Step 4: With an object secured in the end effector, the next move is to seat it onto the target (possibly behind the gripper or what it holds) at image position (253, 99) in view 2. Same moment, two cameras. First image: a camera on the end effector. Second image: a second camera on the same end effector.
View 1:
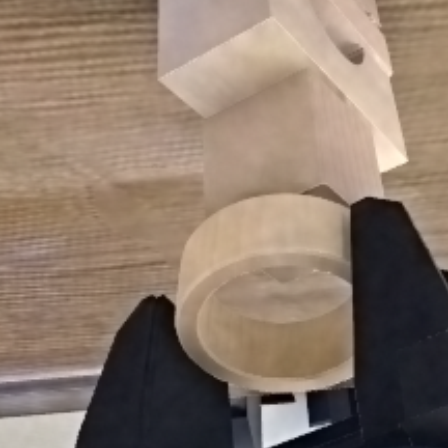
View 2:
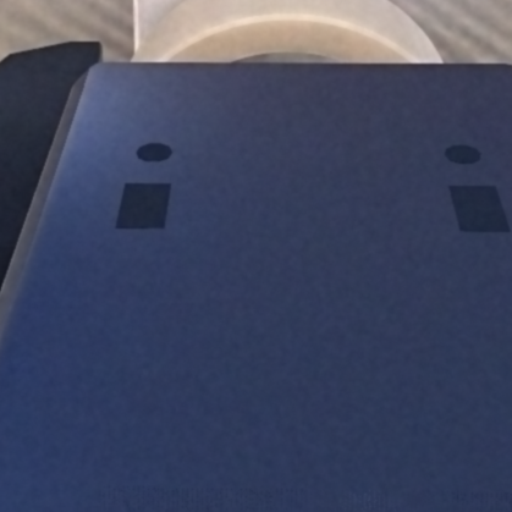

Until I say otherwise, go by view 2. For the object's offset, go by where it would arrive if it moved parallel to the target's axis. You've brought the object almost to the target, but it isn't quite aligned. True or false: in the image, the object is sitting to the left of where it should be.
False
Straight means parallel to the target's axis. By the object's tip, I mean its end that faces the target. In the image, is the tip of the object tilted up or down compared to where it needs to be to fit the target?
up
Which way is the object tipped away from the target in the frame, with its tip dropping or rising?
rising
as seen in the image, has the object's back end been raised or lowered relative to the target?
it's been lowered.
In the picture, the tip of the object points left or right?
right
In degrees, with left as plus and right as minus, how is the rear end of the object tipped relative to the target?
+5°
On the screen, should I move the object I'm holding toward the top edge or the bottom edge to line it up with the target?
top
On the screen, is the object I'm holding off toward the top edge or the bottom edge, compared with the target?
bottom
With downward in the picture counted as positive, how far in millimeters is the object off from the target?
+2.8 mm
